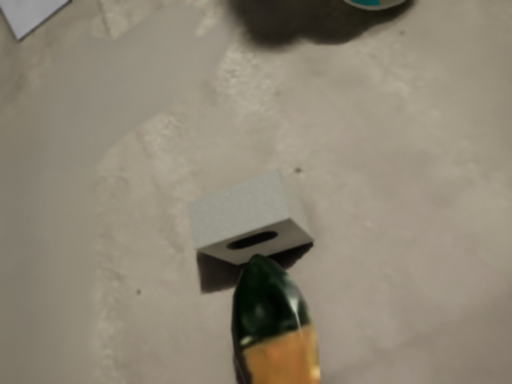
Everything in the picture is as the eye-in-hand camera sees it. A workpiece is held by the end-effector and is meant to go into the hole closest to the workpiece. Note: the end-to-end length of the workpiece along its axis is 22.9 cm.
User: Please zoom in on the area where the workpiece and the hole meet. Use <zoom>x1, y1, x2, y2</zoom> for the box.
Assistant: <zoom>170, 184, 370, 384</zoom>
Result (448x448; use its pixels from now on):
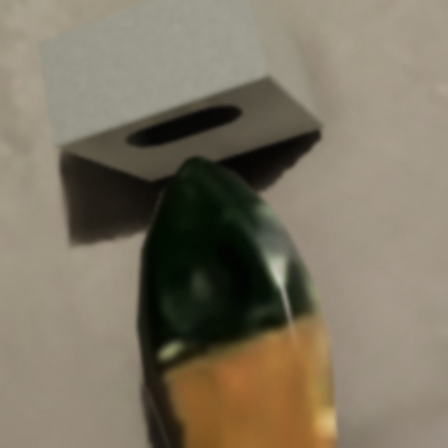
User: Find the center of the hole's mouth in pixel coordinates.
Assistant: [183, 127]
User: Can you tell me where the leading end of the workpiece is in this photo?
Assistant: [194, 159]
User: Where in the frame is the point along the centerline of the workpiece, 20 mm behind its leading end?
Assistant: [214, 254]
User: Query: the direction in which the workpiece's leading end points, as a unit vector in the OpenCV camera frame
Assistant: [-0.20, -0.89, 0.42]
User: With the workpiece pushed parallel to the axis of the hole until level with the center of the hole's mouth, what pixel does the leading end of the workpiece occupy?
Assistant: [187, 129]
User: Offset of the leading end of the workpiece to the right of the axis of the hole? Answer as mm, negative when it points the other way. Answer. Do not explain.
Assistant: +0.7
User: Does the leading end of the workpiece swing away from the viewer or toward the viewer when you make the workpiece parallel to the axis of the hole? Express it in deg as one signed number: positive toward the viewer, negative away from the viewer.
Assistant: +1
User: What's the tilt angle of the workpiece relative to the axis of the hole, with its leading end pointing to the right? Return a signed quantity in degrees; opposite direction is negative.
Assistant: 0
